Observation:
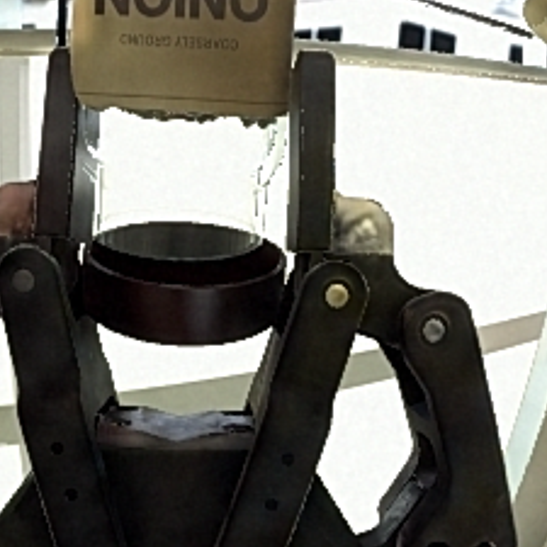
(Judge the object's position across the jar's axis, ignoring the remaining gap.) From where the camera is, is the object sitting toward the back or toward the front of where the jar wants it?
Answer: front
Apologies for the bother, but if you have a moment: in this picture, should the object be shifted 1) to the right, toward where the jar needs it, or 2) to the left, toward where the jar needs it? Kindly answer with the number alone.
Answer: 2
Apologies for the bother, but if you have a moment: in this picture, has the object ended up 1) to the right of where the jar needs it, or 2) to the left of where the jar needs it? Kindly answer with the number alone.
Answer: 1
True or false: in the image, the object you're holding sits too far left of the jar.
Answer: False
